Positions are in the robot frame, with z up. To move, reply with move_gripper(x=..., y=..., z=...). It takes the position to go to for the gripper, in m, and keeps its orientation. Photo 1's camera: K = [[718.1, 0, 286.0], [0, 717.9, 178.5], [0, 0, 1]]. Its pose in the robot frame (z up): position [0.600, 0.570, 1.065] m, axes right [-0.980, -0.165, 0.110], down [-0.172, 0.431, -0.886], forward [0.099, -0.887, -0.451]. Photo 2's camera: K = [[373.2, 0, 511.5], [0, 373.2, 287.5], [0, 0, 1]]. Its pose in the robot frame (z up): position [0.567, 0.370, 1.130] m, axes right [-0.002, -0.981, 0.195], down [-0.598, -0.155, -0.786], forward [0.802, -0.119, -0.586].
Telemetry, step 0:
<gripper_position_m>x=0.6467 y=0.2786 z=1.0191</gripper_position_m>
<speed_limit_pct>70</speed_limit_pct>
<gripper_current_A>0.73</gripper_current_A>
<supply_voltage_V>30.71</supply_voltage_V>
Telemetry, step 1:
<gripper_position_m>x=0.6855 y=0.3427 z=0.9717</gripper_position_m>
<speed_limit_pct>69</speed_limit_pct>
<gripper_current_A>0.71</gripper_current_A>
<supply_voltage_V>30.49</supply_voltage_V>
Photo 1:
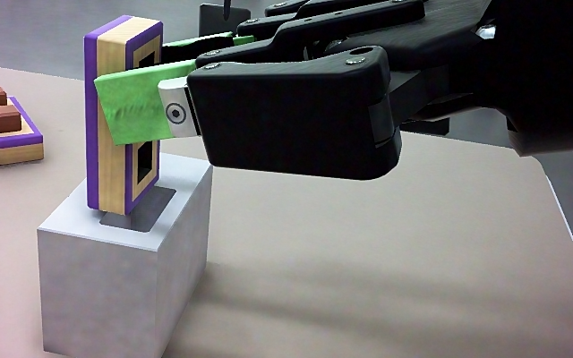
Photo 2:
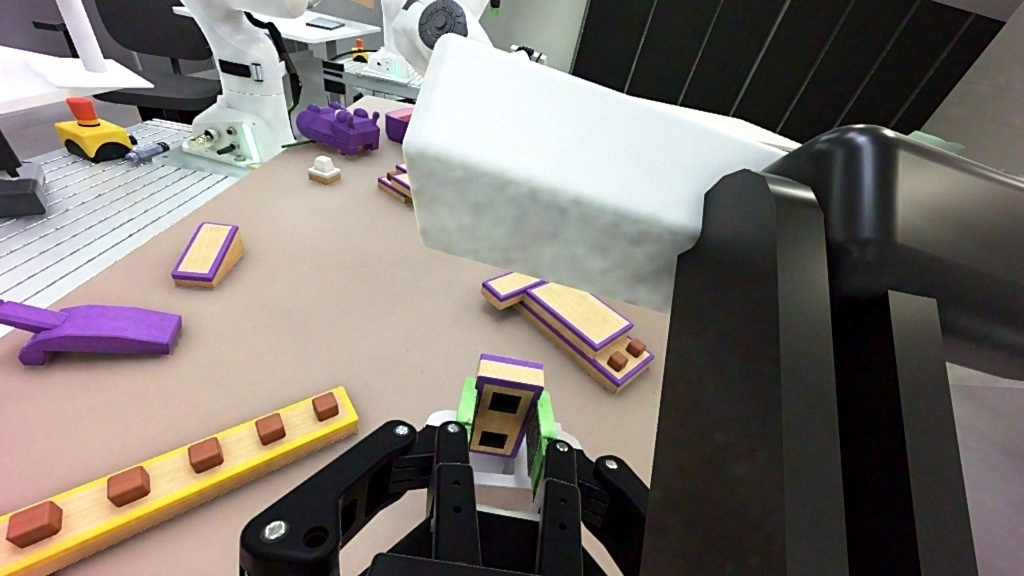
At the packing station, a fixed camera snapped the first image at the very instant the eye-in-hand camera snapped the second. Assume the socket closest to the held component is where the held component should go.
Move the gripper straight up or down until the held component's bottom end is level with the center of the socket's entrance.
move_gripper(x=0.6855, y=0.3427, z=0.9690)
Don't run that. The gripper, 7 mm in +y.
move_gripper(x=0.6855, y=0.3497, z=0.9717)
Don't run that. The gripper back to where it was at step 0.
move_gripper(x=0.6467, y=0.2786, z=1.0191)
